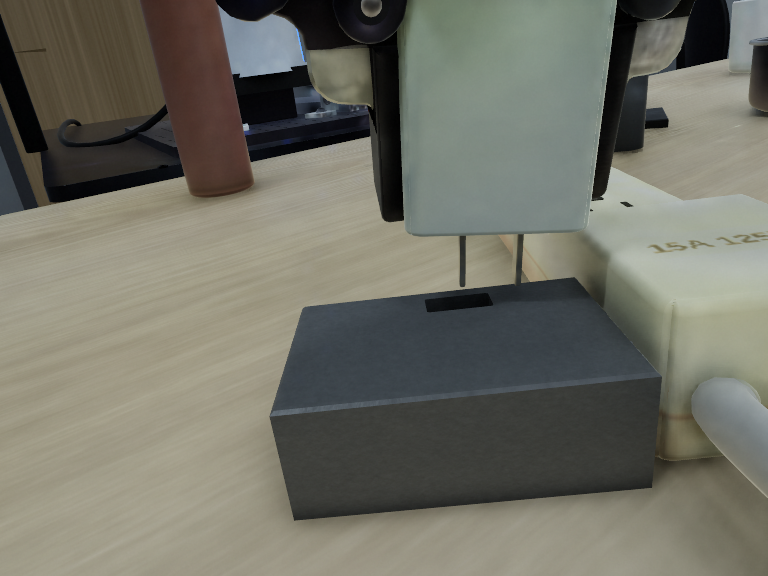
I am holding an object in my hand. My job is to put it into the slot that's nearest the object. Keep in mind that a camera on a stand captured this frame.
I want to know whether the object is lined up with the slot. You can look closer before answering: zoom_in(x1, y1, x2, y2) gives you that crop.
zoom_in(330, 80, 620, 370)
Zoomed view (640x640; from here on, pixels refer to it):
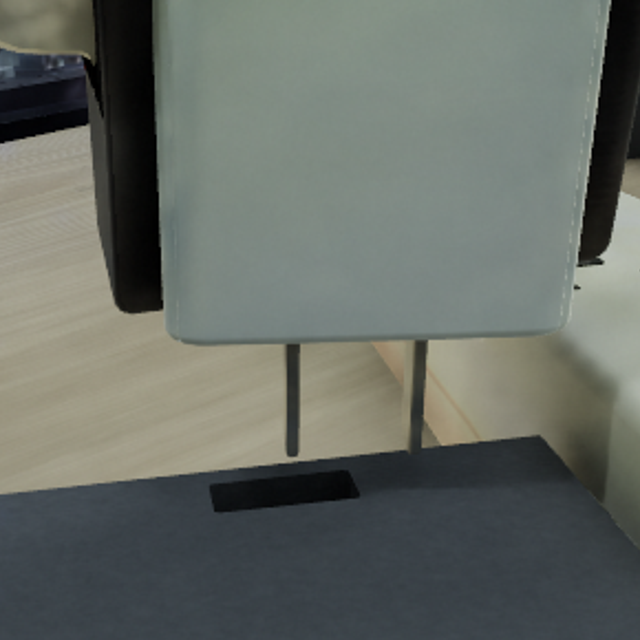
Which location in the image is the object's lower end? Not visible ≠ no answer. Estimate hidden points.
(350, 444)
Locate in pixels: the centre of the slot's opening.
(282, 491)
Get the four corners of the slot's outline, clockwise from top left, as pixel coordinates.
(208, 484), (348, 469), (361, 497), (213, 513)
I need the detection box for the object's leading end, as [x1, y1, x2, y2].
[283, 430, 421, 459]
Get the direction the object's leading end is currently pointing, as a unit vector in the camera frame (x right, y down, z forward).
[0.07, 0.89, 0.45]
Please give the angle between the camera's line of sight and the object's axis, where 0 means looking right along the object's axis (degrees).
64°
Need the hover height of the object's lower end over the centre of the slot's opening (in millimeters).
3 mm
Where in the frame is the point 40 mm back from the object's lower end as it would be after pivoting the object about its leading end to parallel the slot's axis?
(332, 53)
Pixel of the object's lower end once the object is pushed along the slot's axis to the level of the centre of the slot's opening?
(352, 470)
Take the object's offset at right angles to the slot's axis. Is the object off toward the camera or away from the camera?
away from the camera
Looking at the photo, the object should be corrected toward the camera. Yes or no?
Yes
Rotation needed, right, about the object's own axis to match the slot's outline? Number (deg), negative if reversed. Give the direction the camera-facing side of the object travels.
6
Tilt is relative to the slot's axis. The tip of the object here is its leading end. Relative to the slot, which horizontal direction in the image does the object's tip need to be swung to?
Right
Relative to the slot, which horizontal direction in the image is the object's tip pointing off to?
Left
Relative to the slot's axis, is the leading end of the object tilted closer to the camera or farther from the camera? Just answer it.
farther
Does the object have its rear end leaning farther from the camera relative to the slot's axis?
no
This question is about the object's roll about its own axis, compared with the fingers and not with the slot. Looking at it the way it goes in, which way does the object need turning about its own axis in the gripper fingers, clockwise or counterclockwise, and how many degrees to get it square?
12° counterclockwise
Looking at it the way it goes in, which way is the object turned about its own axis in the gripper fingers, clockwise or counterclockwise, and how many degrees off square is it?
12° clockwise
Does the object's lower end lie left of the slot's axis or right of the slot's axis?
right
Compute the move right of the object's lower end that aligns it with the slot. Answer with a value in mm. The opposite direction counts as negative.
-7
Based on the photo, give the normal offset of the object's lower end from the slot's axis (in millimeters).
9 mm
